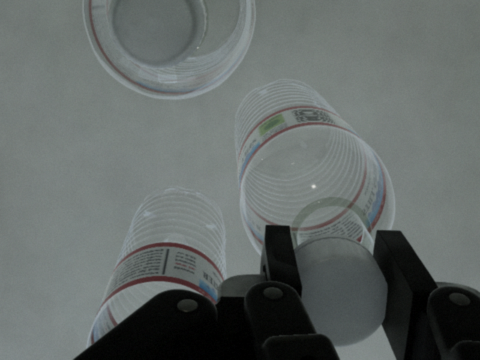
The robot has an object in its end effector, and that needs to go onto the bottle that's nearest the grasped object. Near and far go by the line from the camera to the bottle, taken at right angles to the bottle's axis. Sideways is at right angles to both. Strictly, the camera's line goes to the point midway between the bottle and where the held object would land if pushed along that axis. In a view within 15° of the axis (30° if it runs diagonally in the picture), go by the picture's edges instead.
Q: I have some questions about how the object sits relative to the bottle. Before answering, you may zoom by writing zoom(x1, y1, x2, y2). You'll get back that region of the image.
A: zoom(180, 130, 400, 350)
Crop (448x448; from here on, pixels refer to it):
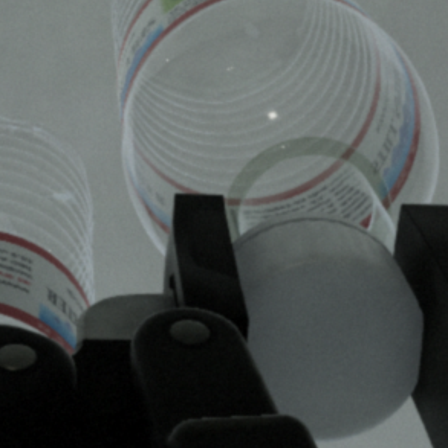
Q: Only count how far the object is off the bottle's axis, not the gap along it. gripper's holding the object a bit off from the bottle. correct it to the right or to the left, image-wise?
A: to the right
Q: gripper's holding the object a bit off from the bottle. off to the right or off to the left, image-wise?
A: to the left
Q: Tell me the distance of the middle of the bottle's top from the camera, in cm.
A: 21.1 cm
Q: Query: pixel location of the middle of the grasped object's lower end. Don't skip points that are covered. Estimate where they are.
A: (304, 304)
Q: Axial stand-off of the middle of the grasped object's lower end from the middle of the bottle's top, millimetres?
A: 41 mm
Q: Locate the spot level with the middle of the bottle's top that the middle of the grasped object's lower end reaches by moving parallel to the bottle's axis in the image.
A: (261, 191)
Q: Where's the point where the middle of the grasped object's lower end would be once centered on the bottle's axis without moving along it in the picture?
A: (362, 335)
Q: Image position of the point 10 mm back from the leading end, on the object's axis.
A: (317, 337)
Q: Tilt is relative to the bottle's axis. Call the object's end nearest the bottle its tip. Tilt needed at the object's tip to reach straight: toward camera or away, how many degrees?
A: Toward, 3°
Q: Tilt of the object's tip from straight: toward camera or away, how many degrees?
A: Away, 3°
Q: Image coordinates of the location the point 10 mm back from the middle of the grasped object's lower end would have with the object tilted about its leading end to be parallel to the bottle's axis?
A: (318, 340)
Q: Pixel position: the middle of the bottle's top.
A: (308, 218)
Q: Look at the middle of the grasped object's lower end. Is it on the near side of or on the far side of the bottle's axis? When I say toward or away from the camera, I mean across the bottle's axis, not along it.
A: near side
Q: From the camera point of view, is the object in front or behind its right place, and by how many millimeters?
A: In front, 8 mm
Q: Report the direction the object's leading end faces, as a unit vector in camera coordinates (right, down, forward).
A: [-0.02, -0.27, 0.96]
